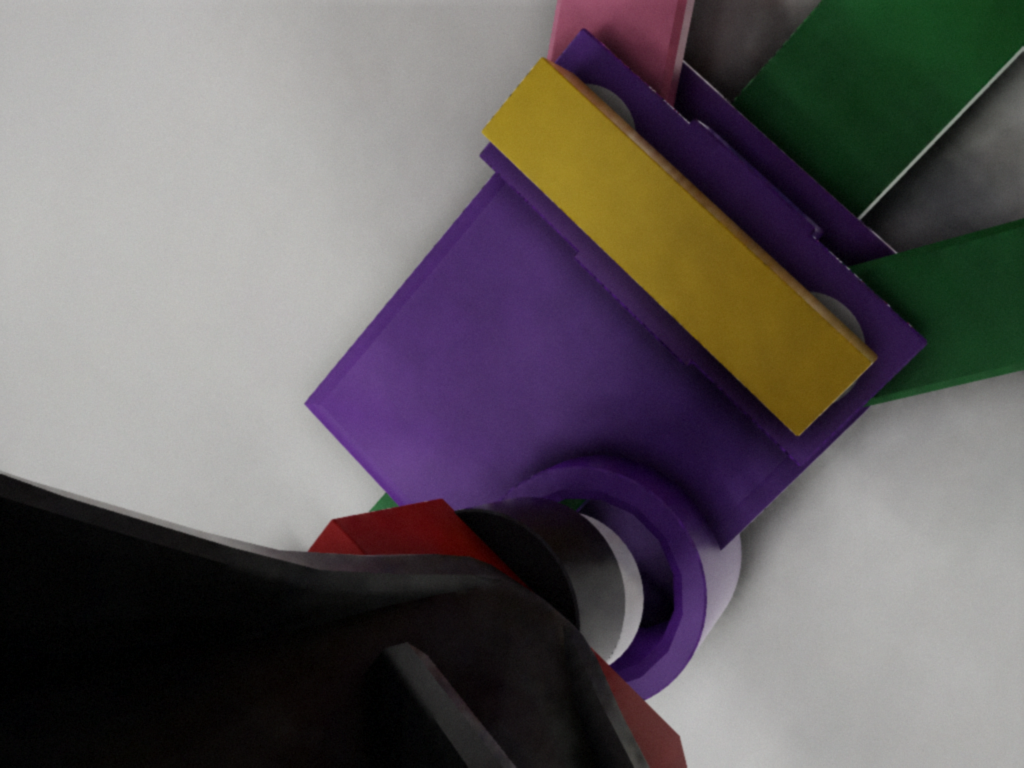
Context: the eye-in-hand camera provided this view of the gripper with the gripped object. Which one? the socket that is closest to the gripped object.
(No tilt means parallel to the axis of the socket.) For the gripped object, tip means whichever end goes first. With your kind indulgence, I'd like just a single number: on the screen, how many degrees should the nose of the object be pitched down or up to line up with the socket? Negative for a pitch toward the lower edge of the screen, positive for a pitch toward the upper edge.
+5°
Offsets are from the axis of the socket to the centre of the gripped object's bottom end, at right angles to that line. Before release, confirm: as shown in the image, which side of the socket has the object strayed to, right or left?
Right
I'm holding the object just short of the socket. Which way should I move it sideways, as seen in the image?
Left.
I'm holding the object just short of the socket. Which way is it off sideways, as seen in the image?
Right.
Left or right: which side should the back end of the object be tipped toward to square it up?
Right
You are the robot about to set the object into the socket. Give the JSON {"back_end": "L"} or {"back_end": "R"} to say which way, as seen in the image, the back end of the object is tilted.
{"back_end": "L"}
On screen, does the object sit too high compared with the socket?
Yes
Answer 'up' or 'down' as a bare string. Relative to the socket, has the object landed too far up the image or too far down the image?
up
